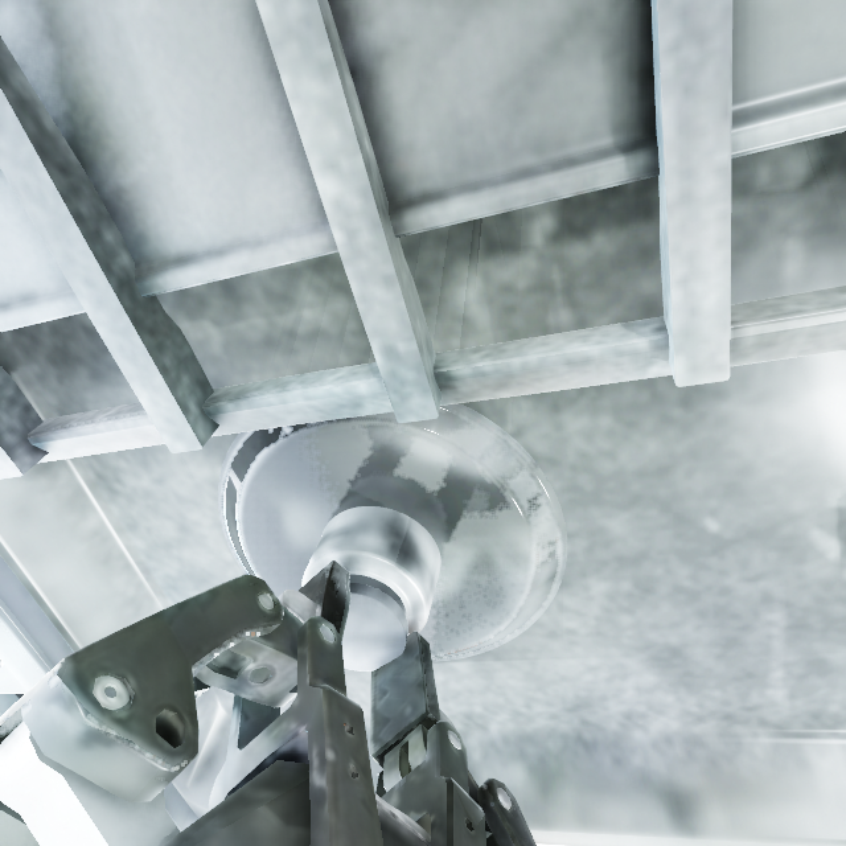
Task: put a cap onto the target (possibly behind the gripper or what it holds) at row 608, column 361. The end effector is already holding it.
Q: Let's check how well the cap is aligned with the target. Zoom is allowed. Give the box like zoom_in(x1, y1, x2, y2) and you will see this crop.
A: zoom_in(250, 530, 430, 710)
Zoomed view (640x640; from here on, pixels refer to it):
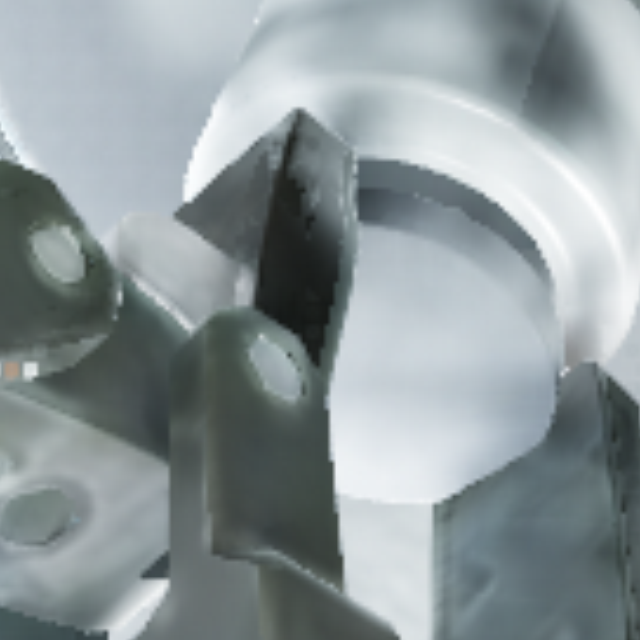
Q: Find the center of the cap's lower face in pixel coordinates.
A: [384, 324]
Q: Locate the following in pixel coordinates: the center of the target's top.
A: [396, 277]
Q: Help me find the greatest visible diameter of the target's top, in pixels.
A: 346 px
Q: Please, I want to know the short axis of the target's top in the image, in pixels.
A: 232 px
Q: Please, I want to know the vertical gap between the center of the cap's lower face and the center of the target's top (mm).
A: 2.2 mm
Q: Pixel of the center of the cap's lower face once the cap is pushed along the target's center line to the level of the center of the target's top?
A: [391, 306]
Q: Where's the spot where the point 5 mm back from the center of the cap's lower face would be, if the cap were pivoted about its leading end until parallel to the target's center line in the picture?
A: [369, 367]
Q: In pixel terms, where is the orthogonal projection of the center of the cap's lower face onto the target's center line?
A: [389, 295]
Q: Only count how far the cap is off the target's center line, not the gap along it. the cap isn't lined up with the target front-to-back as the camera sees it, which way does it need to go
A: forward, toward the camera
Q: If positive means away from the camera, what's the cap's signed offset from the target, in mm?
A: +4.0 mm
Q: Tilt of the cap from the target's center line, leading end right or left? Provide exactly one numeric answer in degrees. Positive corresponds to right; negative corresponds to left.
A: -1
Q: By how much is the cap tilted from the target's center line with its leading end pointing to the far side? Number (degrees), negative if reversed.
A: 4
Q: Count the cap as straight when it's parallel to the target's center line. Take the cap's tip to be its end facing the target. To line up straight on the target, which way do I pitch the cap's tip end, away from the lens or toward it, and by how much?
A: Toward the lens, 4°
